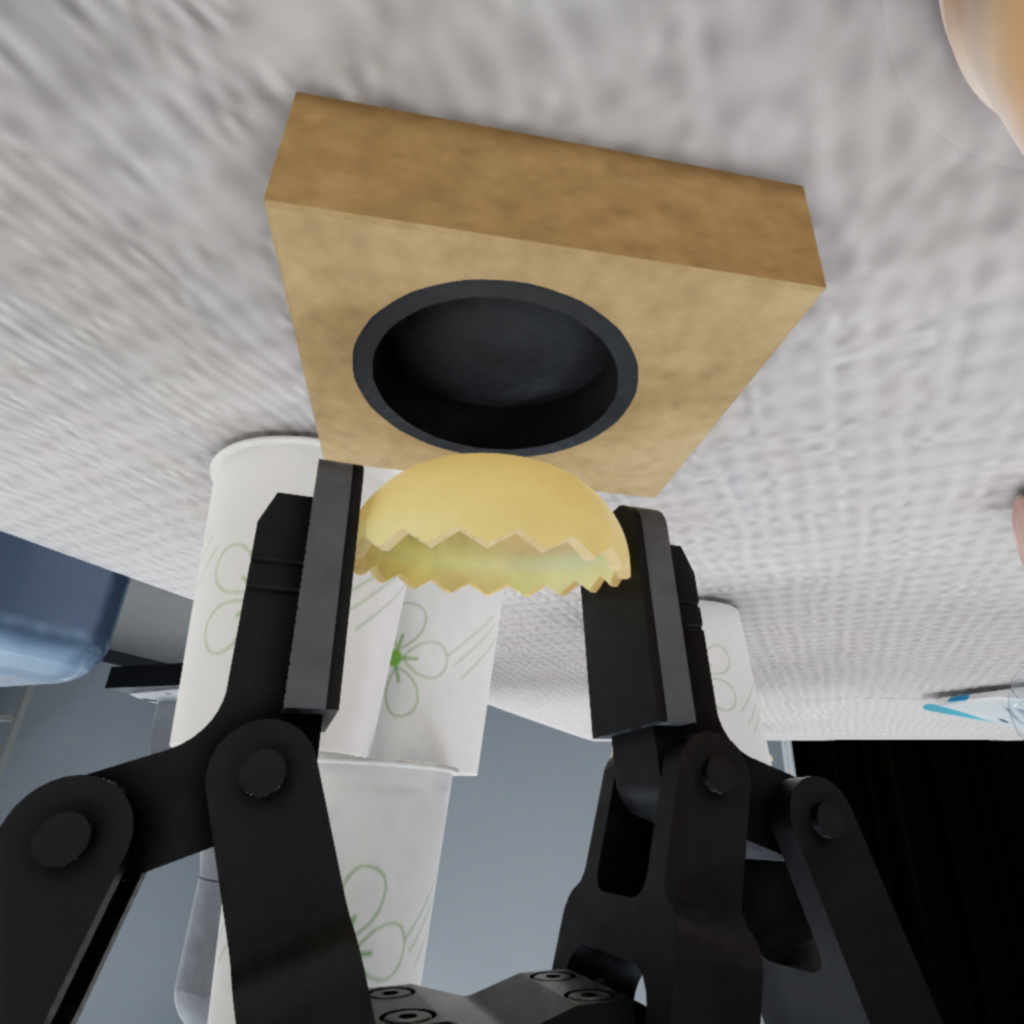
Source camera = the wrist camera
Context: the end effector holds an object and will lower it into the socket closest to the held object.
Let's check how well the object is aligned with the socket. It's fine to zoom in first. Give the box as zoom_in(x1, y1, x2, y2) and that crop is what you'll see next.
zoom_in(220, 160, 750, 690)
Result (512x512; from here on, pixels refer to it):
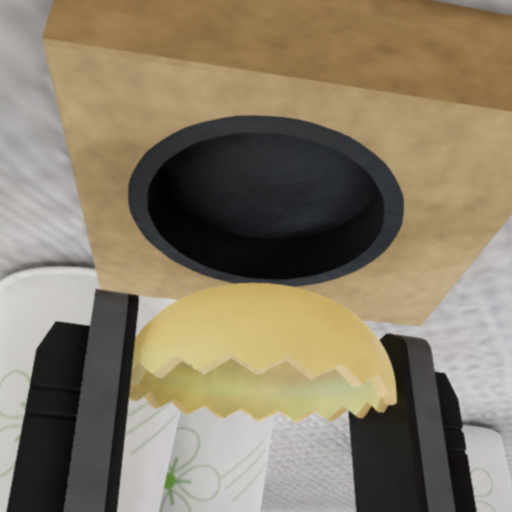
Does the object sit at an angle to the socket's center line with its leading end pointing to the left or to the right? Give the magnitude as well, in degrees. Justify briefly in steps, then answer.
Leading end at [264, 301]
10 mm back along its center line: [261, 354]
If it were straight, that would be at [261, 351]
The difference has a component of 0.3 px to the right
At about 5.69 px/mm, that's 0.3 / 5.69 = 0.1 mm
Its back end leans asin(0.1 / 10) = 1° that way, so its leading end points to the left
Answer: 1° left
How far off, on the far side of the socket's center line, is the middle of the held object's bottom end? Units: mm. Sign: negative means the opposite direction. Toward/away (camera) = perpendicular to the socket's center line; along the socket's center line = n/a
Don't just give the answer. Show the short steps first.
Leading end at [264, 301], socket at [266, 218]
Gap along the axis ≈ 18.8 mm
Pushed straight in, it lands at [269, 217]
Its miss has a component of 1.5 px nearer to the camera
Scale that way ≈ 3.11 px/mm
Offset = 1.5 / 3.11 = 0.5 mm
Answer: -0.5
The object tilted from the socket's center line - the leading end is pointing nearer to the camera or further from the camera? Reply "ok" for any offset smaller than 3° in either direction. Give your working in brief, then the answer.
If it were straight, the object would be seen about 61° from end-on
It's seen about 71° from end-on
Its back end leans 71 - 61 = 10° further from the camera, so its leading end points nearer to the camera
Answer: Nearer
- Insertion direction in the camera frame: [0.04, -0.90, 0.43]
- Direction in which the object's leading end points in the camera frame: [0.04, -0.96, 0.28]
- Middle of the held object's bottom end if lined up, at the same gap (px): [260, 302]
